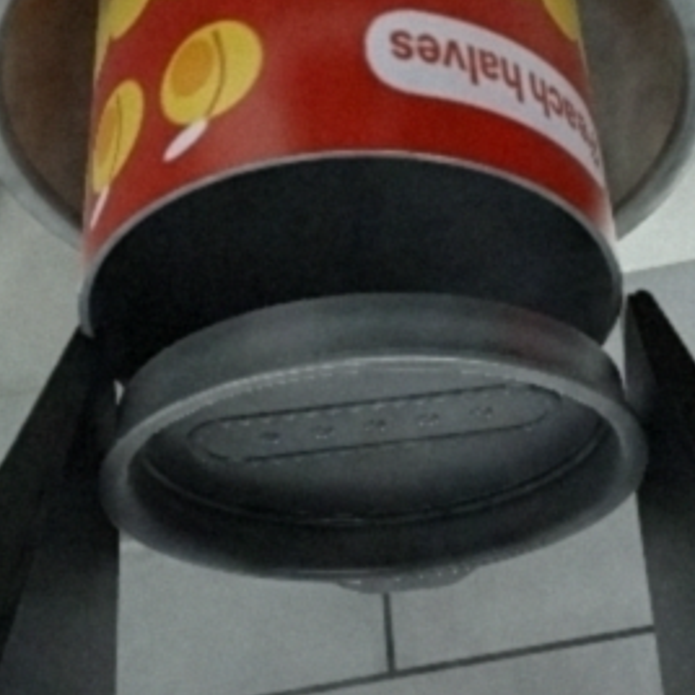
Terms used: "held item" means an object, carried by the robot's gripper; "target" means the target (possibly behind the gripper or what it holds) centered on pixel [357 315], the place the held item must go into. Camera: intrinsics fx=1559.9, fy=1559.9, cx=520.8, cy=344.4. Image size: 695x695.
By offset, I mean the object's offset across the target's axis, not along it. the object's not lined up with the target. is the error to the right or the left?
to the right
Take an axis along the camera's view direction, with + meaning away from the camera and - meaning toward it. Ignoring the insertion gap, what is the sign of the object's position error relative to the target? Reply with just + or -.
+
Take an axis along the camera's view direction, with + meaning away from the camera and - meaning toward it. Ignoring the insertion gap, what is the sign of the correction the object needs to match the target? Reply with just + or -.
-
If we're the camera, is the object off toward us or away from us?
away from us
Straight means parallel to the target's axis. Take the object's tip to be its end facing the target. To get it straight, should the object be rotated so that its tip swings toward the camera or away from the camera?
Away from the camera
